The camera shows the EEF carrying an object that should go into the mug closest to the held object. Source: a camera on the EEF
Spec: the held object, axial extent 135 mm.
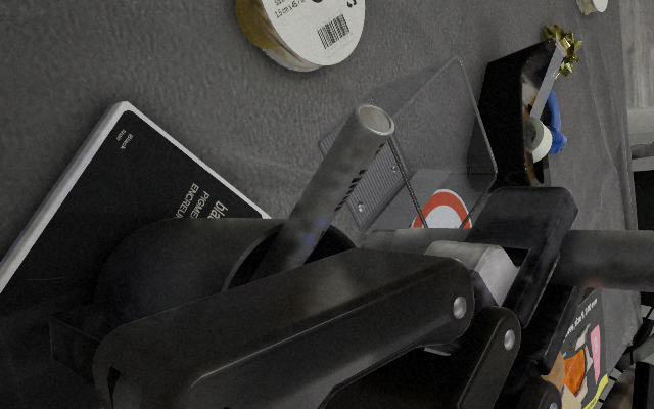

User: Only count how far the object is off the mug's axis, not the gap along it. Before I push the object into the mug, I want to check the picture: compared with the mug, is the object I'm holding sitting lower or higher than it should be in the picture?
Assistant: higher
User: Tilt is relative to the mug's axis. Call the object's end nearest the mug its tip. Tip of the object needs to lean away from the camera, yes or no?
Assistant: No
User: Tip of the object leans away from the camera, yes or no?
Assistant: Yes
